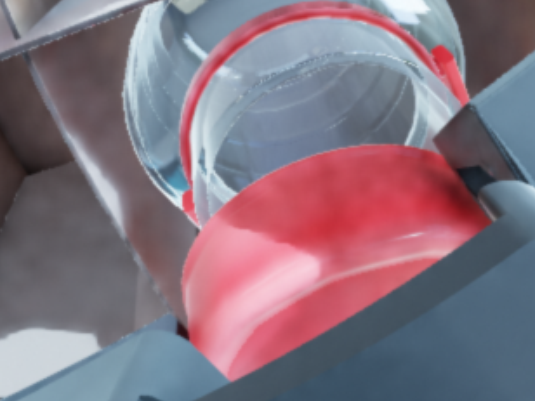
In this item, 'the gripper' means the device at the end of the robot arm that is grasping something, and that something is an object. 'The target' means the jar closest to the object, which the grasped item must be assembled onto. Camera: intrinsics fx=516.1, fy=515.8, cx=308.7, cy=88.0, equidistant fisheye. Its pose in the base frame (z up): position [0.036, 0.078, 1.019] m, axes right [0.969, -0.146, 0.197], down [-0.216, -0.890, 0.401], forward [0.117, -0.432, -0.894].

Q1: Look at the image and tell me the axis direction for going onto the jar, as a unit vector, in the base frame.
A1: [0.00, 0.00, -1.00]
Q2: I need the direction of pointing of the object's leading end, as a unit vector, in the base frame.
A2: [-0.01, 0.07, -1.00]
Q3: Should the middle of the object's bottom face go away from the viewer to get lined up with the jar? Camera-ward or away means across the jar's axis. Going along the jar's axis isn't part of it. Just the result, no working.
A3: no
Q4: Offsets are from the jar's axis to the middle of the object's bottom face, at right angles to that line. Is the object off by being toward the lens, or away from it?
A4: Away from the lens, 23.5 mm.
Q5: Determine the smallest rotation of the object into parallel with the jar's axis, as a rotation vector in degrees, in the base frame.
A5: [-4, -1, 0]
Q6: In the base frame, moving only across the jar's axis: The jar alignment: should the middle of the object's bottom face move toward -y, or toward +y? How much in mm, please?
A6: 24.8 mm +y
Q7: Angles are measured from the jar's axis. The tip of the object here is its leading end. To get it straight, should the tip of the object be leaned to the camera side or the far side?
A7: Lean it 4° to the far side.
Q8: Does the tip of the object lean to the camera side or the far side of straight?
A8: It leans to the camera side, by 4°.
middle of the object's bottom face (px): (345, 276)
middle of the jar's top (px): (342, 191)
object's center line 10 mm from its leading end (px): (353, 298)
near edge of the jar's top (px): (294, 65)
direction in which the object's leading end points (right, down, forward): [-0.22, -0.46, 0.86]
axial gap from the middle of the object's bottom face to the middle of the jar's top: 15.3 mm
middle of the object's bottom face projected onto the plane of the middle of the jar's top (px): (335, 248)
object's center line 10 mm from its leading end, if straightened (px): (353, 297)
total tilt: 4 degrees
